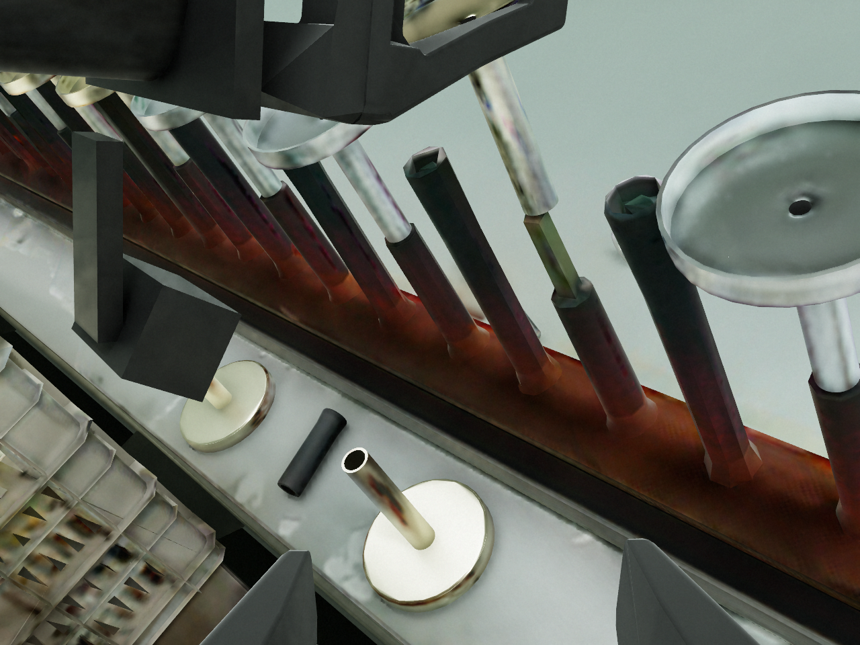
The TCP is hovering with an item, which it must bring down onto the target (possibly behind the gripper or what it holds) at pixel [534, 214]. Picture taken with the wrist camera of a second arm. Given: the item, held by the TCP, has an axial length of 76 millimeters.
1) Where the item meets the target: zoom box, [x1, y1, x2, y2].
[480, 120, 600, 240]
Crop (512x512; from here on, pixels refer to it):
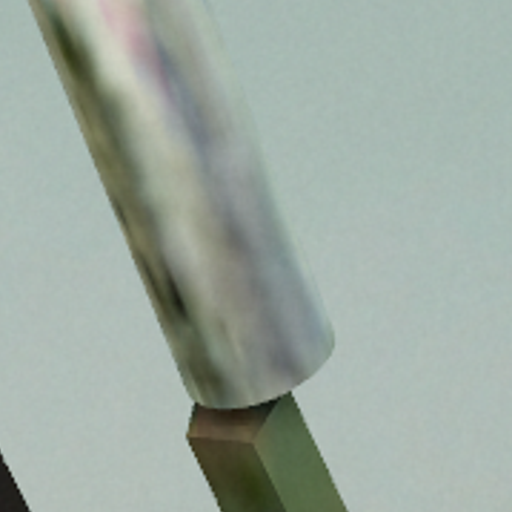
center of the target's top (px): (231,402)
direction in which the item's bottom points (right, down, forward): [0.39, 0.74, 0.55]
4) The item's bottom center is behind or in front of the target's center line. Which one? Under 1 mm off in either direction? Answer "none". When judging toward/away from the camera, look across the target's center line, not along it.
behind
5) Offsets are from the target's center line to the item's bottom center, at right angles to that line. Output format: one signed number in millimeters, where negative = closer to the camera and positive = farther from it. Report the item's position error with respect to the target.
1.7
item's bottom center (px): (260,361)
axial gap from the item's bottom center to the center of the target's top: 1.1 mm
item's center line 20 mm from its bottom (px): (175,146)
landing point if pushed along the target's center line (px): (265,371)
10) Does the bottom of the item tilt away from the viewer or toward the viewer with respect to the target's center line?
toward
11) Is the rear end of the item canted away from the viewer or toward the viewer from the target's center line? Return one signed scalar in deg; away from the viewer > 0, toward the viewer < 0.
7
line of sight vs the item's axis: 60 degrees
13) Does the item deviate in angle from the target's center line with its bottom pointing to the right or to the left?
left
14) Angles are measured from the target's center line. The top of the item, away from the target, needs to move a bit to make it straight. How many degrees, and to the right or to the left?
3° to the left
